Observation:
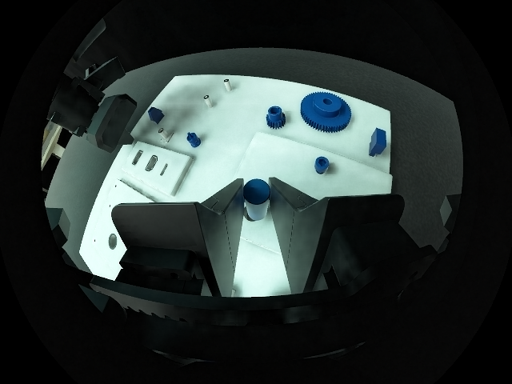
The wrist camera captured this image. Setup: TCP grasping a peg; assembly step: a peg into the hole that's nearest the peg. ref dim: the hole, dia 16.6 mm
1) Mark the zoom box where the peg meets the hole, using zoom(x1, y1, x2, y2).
zoom(210, 160, 310, 260)
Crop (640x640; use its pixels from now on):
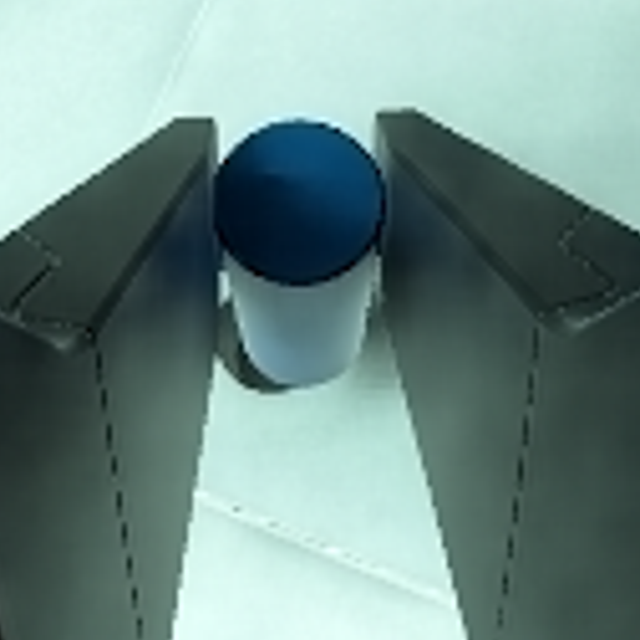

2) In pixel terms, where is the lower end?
(302, 328)

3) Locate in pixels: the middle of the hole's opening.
(274, 331)

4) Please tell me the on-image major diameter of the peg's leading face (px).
121 px

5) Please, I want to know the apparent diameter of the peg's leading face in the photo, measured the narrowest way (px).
118 px

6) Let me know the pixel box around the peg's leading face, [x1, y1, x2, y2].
[242, 270, 362, 388]

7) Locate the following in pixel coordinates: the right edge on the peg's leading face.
(363, 328)

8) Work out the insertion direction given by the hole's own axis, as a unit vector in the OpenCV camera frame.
[0.17, 0.32, 0.93]

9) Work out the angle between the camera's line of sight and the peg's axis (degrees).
13°

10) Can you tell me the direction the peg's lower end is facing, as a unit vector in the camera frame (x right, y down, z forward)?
[0.01, 0.33, 0.94]

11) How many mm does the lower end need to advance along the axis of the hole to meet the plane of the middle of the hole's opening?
7.9 mm

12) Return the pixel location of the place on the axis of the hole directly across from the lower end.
(263, 318)

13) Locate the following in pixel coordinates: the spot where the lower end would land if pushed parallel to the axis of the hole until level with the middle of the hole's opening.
(311, 341)

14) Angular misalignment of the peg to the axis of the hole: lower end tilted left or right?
left

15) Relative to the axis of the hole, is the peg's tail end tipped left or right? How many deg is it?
right, 9°

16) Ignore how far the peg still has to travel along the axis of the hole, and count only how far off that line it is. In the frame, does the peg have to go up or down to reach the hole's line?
It has to go up in the frame.
